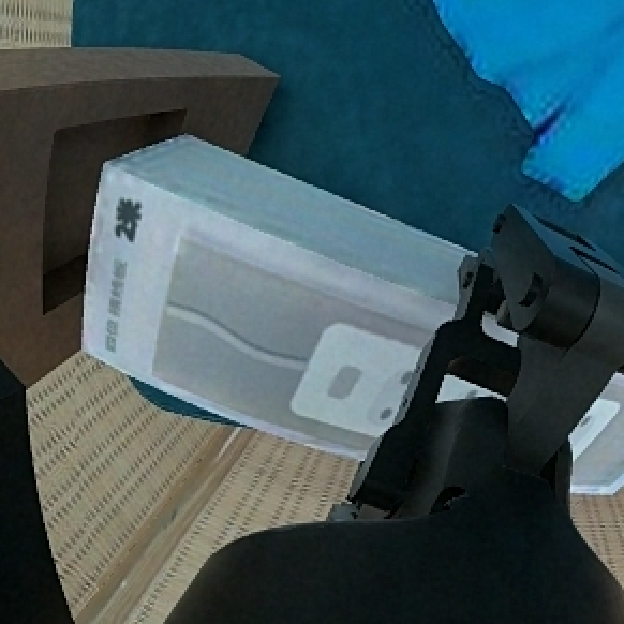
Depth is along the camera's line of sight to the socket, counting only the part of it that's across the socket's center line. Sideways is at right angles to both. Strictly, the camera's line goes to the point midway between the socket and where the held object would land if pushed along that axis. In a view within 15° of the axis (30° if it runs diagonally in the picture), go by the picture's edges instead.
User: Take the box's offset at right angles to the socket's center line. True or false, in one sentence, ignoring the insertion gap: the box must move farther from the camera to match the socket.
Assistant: False, it must not move farther from the camera.
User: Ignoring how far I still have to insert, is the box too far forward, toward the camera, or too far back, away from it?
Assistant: It's too far back.
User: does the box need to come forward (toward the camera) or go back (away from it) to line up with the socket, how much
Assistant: forward, 4.6 mm
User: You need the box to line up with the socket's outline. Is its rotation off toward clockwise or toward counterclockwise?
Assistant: It's off toward clockwise.
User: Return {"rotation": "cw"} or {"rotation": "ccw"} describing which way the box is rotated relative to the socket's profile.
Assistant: {"rotation": "cw"}
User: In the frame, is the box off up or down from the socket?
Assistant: down
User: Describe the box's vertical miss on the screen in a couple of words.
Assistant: Too far down
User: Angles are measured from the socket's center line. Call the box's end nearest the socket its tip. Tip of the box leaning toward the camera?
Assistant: Yes
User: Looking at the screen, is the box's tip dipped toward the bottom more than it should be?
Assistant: Yes
